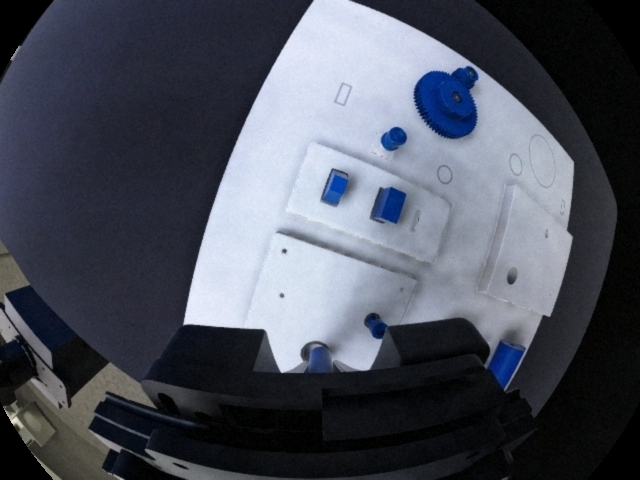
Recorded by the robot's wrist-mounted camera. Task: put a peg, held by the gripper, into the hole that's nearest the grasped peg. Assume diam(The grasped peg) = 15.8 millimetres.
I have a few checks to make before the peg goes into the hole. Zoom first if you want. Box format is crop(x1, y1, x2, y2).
crop(270, 310, 370, 410)
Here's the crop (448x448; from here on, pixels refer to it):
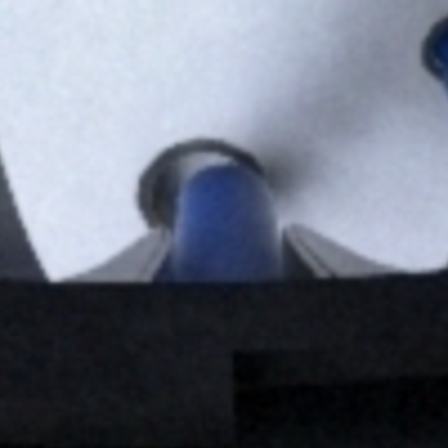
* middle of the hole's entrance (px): (202, 196)
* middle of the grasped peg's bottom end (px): (226, 206)
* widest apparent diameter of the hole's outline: 103 px
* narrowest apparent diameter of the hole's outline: 83 px
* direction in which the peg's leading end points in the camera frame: [-0.02, 0.09, 1.00]
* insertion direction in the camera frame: [-0.12, -0.10, 0.99]
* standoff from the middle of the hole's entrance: 3.5 mm
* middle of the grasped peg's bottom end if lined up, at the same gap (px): (204, 206)
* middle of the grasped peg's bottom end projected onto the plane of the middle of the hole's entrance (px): (223, 195)
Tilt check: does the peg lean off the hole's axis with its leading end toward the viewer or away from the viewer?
away
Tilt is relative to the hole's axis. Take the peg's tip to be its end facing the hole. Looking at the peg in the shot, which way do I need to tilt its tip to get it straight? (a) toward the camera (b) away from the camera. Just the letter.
a
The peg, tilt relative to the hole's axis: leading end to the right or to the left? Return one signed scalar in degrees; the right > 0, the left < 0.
3.8
